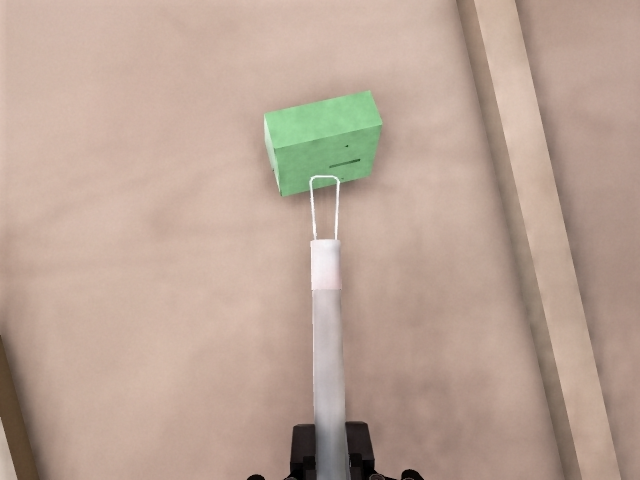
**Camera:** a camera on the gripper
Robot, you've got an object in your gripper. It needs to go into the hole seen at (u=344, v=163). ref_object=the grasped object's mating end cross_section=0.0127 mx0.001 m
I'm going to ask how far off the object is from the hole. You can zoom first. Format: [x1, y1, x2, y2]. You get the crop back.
[260, 120, 420, 280]
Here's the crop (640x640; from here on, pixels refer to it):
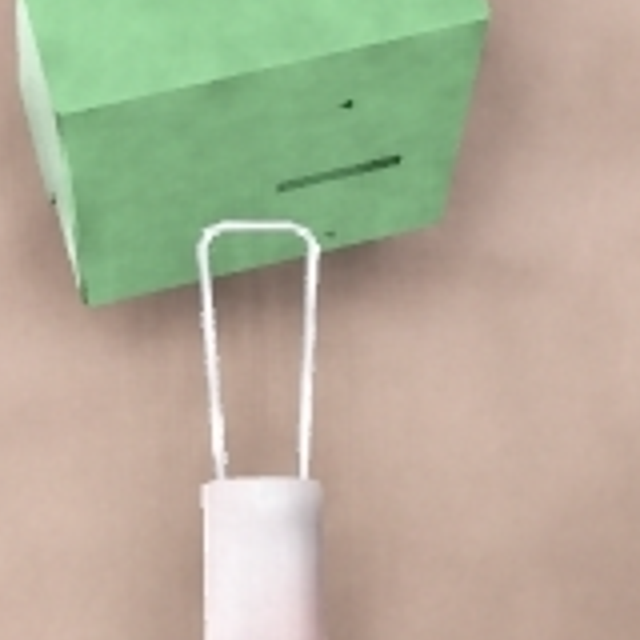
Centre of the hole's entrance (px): [339, 173]
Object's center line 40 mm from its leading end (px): [266, 597]
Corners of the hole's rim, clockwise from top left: [276, 183], [402, 153], [401, 164], [275, 193]
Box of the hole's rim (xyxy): [275, 153, 402, 193]
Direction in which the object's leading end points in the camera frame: [-0.02, -0.98, 0.20]
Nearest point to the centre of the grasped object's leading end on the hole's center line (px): [344, 190]
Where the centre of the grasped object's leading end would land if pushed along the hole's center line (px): [251, 204]
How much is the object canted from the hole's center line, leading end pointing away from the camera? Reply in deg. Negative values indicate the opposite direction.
-7
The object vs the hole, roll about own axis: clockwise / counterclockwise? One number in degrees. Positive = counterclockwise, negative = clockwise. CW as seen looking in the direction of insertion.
-1
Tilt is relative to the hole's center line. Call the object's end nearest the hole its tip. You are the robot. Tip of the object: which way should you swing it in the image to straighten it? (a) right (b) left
b
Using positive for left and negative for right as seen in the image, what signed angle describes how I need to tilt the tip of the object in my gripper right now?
15°
